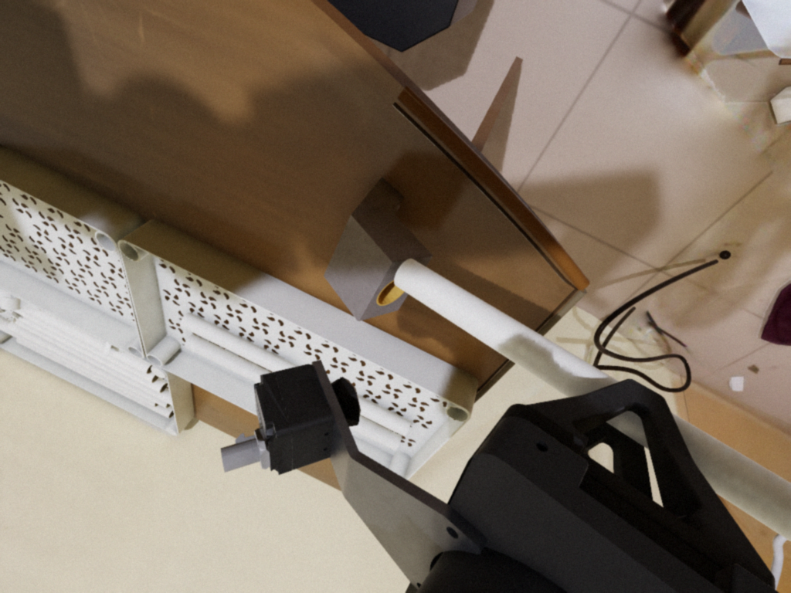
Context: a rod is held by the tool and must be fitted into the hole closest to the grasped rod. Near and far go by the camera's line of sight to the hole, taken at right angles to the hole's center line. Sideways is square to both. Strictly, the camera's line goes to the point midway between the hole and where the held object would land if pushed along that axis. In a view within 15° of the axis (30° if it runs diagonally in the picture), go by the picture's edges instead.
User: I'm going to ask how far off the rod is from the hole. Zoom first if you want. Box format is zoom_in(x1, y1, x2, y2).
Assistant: zoom_in(280, 180, 490, 390)
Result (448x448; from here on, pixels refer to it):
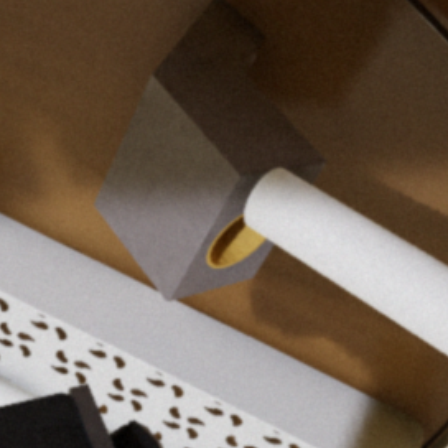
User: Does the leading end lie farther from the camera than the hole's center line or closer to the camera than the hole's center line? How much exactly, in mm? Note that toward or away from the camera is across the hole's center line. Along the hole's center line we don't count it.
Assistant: Closer, 17 mm
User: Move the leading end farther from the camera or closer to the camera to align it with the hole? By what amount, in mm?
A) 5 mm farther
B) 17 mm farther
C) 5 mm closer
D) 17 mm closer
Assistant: B
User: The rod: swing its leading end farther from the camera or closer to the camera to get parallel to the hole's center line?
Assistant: Closer
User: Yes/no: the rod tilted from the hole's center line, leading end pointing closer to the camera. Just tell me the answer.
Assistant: No
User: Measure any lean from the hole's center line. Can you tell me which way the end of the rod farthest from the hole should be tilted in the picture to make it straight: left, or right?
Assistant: Left
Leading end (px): (266, 198)
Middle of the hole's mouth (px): (242, 237)
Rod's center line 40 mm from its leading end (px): (396, 278)
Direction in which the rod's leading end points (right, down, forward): [-0.74, -0.49, 0.45]
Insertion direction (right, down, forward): [-0.59, -0.70, 0.41]
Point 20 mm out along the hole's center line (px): (286, 290)
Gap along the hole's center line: 4 mm
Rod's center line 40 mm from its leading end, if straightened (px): (368, 313)
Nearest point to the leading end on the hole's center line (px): (250, 247)
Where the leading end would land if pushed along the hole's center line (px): (257, 187)
